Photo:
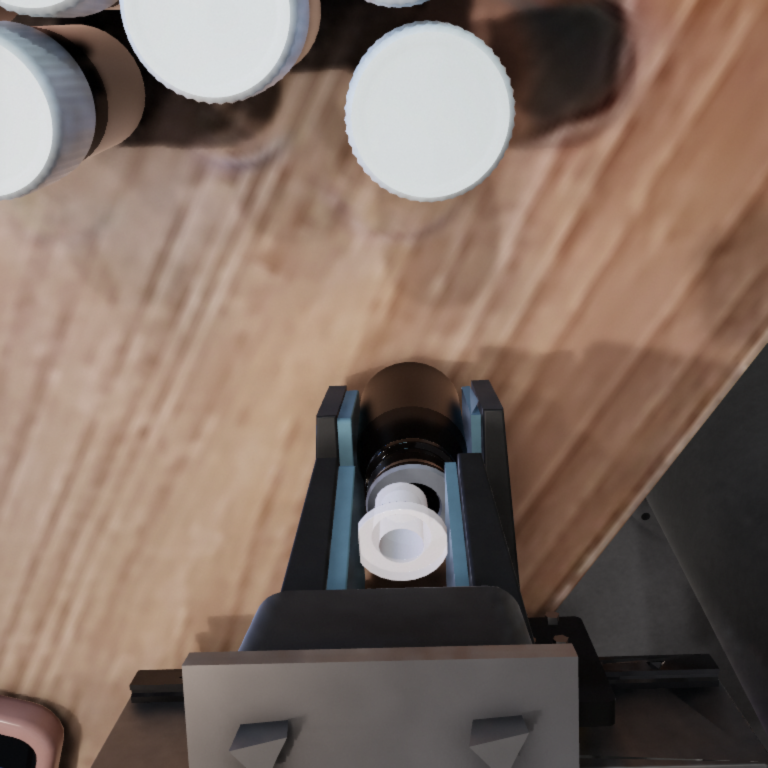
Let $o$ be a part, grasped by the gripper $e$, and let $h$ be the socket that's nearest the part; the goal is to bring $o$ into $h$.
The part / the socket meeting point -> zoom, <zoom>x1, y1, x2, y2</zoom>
<zoom>340, 400, 510, 570</zoom>
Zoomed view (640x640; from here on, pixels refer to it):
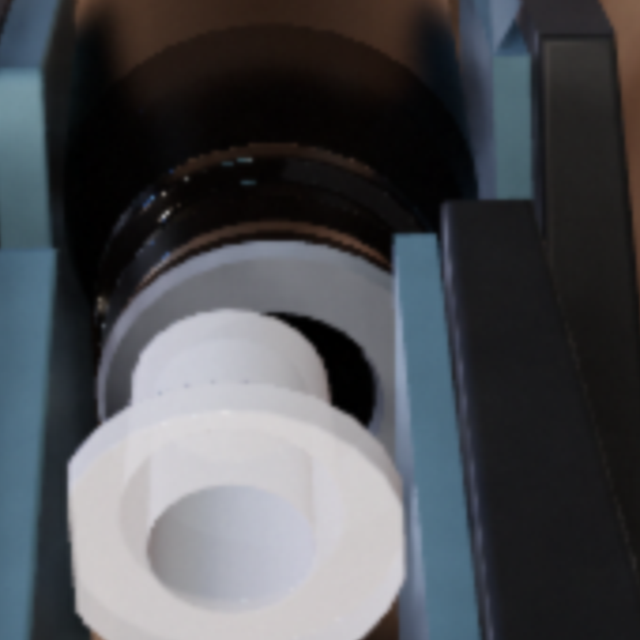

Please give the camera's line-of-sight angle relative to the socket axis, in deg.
34

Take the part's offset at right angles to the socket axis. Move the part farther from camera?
Yes

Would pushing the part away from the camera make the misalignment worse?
No

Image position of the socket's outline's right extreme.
x=378, y=402

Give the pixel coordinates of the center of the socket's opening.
x=275, y=404

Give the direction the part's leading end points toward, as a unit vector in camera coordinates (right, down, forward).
[0.01, -0.50, 0.86]

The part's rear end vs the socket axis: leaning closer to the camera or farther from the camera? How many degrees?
5° farther

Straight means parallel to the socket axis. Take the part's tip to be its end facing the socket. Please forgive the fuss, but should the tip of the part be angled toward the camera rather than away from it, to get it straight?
No

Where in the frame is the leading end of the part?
x=229, y=386

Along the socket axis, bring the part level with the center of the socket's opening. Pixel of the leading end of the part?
x=229, y=330

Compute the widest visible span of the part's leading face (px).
198

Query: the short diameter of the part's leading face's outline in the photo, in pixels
155

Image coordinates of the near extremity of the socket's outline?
x=274, y=316

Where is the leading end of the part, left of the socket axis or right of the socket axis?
Left

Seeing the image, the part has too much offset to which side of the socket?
The left

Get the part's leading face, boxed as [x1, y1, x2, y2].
[131, 307, 328, 463]

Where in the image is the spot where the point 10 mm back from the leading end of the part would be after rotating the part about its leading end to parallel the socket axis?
x=230, y=502
